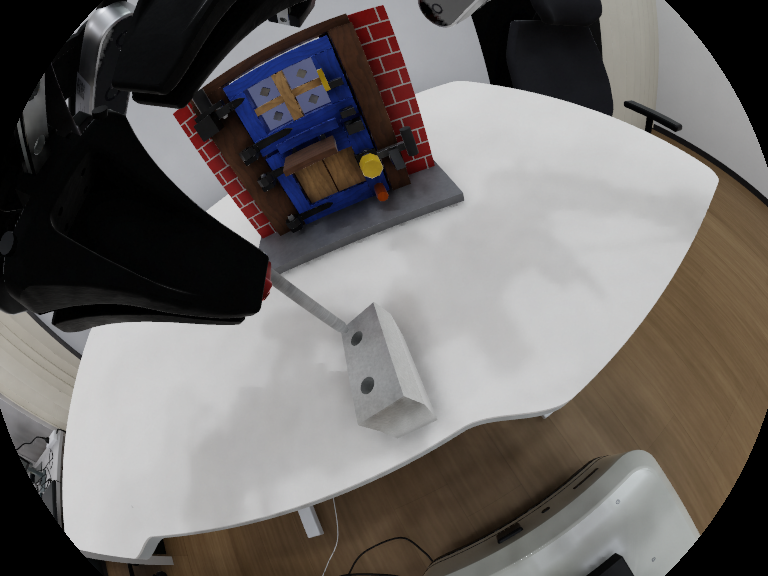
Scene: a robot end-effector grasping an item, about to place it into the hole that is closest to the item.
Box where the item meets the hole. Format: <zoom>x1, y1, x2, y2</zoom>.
<zoom>300, 260, 400, 360</zoom>
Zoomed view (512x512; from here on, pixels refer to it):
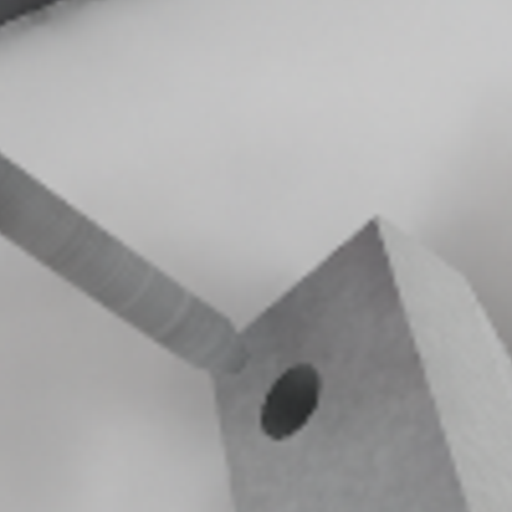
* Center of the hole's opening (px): (290, 401)
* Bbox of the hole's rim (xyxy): [261, 364, 320, 439]
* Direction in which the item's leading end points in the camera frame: [0.66, 0.57, 0.49]
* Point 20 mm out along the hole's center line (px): (138, 310)
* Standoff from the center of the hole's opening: 6.1 mm
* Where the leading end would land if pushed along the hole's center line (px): (284, 389)
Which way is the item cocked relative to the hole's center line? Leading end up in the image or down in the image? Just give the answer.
Down
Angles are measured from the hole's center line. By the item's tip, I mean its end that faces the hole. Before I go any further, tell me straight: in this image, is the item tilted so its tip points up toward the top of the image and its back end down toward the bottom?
No
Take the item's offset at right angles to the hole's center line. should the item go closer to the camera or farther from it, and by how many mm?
closer to the camera, 1.9 mm
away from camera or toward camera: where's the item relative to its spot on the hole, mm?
away from camera, 1.9 mm
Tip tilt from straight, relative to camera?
4° toward the camera.
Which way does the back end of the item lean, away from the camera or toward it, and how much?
Away from the camera, 4 degrees.
